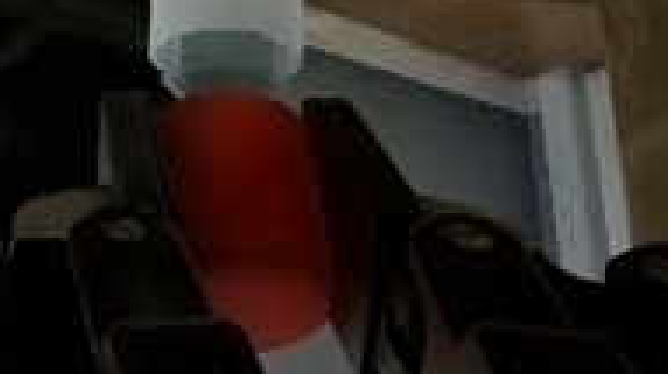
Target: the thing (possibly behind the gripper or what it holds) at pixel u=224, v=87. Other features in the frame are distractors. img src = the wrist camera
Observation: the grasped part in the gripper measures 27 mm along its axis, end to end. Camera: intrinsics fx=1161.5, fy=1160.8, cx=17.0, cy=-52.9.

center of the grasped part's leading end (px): x=218, y=147
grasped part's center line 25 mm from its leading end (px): x=240, y=301
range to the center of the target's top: 18.1 cm
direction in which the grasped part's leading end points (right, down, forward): [0.01, -0.68, 0.73]
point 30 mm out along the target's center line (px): x=218, y=286
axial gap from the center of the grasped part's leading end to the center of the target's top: 10.4 mm
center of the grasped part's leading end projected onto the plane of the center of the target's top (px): x=220, y=81
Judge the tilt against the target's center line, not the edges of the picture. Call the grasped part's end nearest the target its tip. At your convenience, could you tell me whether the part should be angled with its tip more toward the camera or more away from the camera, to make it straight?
Toward
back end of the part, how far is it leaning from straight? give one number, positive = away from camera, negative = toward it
-19°
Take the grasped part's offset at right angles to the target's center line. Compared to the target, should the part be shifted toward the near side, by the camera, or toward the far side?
Toward the far side, 2.4 mm.
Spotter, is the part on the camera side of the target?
Yes
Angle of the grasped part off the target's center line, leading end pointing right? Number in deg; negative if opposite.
-8
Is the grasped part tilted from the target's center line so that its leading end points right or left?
left
